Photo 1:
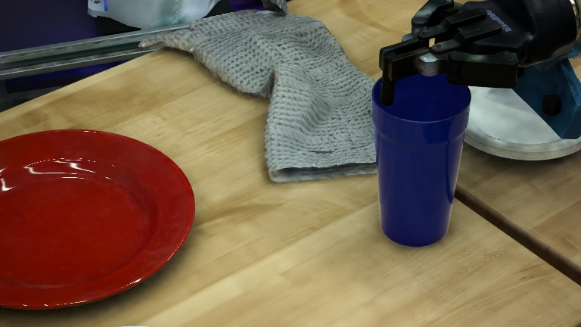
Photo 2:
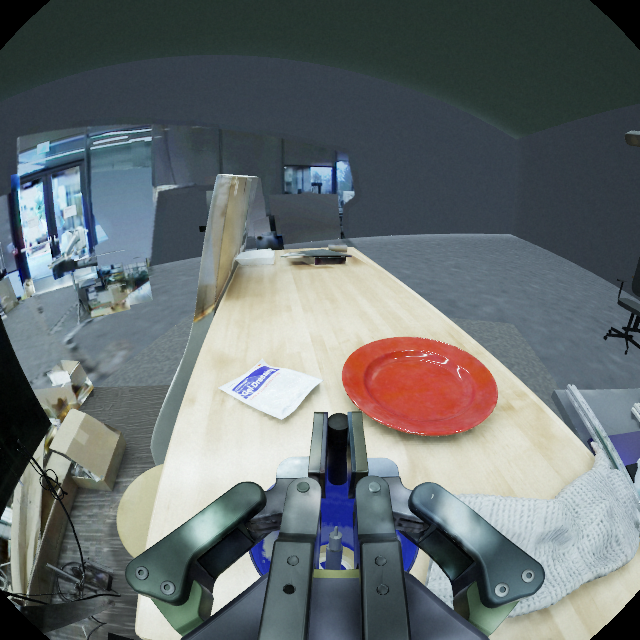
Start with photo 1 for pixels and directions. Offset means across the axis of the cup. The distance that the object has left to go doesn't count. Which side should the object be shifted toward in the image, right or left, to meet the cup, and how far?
Right, 30 mm

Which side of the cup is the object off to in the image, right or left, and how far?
Left, 30 mm

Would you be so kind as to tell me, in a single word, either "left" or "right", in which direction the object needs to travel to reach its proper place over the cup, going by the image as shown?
right

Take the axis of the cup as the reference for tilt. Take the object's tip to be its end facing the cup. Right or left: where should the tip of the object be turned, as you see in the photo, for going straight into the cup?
right

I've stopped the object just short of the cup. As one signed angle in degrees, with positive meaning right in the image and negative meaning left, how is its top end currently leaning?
2°

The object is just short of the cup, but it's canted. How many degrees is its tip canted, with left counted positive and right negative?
+2°

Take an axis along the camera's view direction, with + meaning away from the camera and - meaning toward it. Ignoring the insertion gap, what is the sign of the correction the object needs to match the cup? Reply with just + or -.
+

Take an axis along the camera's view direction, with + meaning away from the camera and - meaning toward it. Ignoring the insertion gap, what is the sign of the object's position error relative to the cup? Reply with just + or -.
-
